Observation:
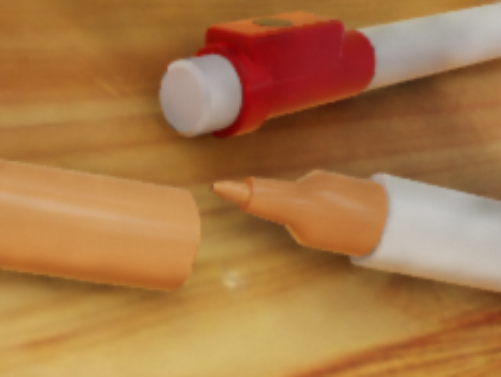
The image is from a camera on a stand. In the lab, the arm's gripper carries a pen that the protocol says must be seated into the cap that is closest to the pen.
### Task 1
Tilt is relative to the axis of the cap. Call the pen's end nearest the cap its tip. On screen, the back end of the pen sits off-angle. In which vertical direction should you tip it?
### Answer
Up
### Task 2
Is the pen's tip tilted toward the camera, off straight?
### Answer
No.
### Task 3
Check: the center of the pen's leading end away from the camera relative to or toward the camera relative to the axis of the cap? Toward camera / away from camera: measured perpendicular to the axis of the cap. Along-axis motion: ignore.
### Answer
away
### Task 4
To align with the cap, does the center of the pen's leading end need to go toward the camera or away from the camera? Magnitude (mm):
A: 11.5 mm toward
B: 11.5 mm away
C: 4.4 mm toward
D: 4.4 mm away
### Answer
C
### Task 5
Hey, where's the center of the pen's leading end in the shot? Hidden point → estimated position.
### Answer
[211, 187]
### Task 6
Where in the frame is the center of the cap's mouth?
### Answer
[179, 241]
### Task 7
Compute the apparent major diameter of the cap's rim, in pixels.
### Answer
88 px
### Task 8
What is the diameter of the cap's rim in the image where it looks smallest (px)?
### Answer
35 px
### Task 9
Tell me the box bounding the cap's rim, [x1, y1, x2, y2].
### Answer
[161, 197, 198, 284]
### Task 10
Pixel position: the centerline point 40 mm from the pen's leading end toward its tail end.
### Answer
[457, 238]
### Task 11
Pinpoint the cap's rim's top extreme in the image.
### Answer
[186, 197]
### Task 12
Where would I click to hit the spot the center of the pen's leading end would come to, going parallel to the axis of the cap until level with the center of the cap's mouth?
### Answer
[174, 180]
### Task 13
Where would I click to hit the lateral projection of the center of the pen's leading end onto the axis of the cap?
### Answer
[217, 247]
